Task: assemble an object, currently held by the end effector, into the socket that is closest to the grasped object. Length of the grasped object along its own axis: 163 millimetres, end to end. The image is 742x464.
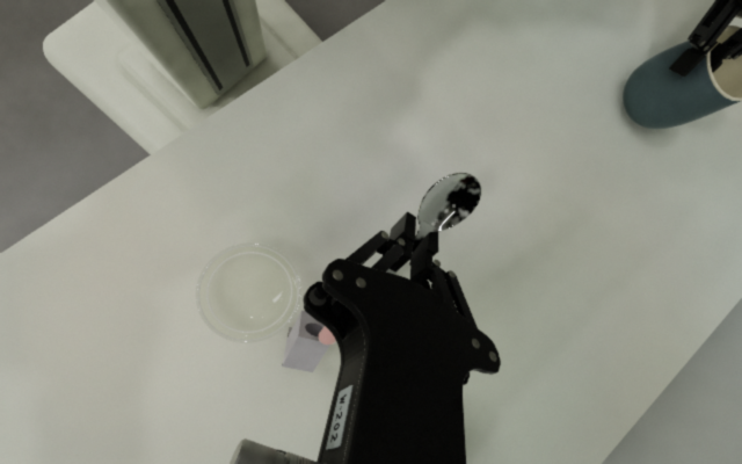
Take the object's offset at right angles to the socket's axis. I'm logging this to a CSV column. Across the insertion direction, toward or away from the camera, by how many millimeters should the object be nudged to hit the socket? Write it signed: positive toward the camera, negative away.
-6.7

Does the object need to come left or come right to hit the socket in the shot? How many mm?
Left, 10.2 mm

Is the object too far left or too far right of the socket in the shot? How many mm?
Right, 10.2 mm

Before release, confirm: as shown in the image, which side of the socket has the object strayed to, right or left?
Right

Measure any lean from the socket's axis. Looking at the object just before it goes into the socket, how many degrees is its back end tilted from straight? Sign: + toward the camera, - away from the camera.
+2°

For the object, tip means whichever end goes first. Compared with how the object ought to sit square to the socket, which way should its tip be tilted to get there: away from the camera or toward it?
Toward it

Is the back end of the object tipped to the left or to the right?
right
